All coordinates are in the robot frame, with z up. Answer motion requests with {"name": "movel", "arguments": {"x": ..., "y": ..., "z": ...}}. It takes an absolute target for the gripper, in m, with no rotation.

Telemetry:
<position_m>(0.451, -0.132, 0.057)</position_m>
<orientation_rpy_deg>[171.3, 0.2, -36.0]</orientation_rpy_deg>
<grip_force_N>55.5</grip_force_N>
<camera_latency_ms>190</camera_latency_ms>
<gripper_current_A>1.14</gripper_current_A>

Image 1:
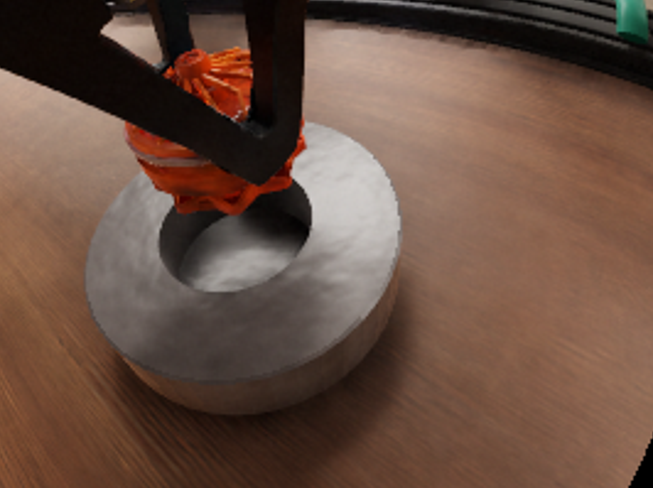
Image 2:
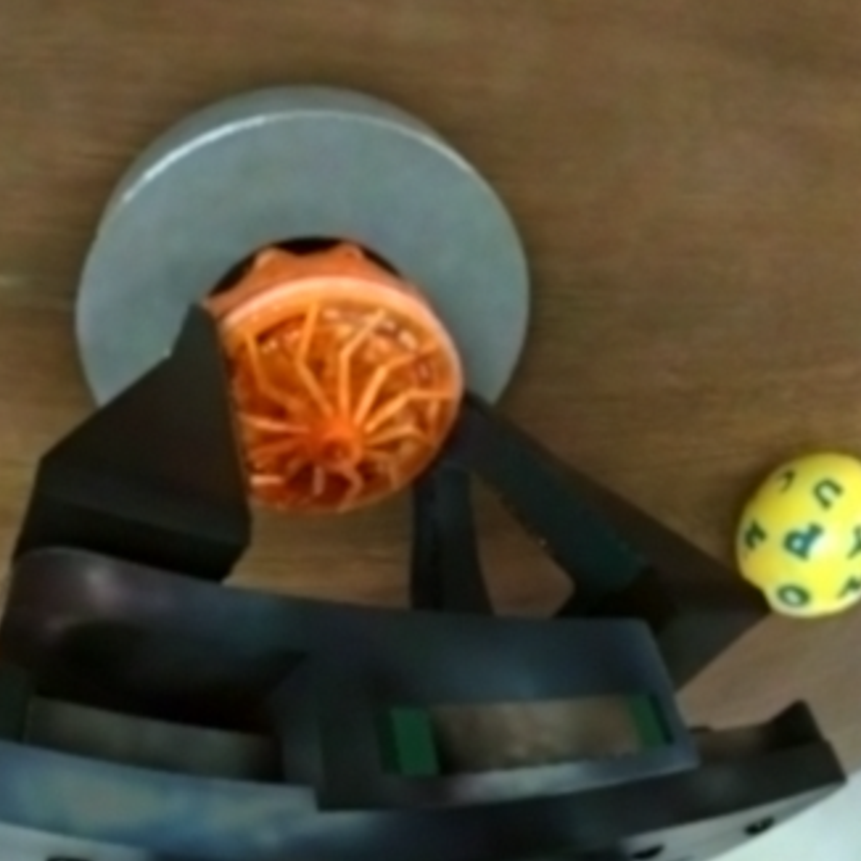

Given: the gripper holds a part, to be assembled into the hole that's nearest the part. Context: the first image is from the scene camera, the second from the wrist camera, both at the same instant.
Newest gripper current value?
1.14 A

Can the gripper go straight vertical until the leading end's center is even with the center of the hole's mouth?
{"name": "movel", "arguments": {"x": 0.451, "y": -0.132, "z": 0.038}}

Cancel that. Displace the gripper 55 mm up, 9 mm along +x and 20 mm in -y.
{"name": "movel", "arguments": {"x": 0.460, "y": -0.152, "z": 0.112}}
